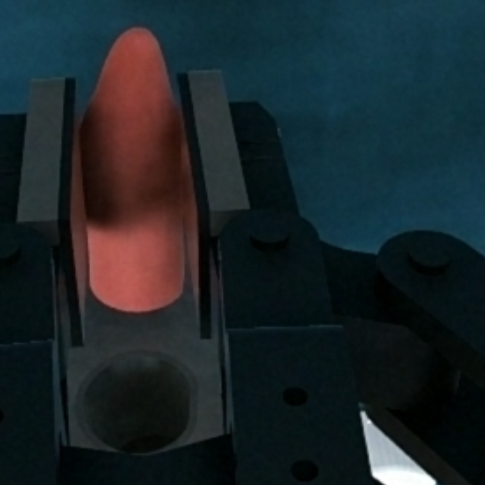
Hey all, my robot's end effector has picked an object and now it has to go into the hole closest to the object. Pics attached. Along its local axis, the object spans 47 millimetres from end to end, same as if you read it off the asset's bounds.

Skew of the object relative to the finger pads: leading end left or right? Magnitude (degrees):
left, 1°

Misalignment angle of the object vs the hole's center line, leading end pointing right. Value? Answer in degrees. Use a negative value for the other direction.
-6

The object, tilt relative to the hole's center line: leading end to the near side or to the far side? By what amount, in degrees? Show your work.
Leading end at (138,279)
30 mm back along its center line: (132,126)
If it were straight, that would be at (117,156)
The difference has a component of 31.0 px to the far side
At about 5.0 px/mm, that's 31.0 / 5.0 = 6.2 mm
Its tail end leans asin(6.2 / 30) = 12° that way, so its leading end points to the near side
So: near side, 12°

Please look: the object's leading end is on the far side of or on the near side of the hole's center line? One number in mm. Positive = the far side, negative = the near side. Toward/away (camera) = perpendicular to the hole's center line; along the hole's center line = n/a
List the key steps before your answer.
Leading end at (138,279), hole at (138,404)
Gap along the axis ≈ 19.1 mm
Pushed straight in, it lands at (149,343)
Its miss has a component of 57.8 px to the far side
Scale that way ≈ 4.94 px/mm
Offset = 57.8 / 4.94 = 11.7 mm
So: 11.7

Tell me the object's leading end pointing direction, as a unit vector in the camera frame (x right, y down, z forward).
[-0.01, 0.79, 0.61]

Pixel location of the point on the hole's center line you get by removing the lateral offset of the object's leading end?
(125,343)
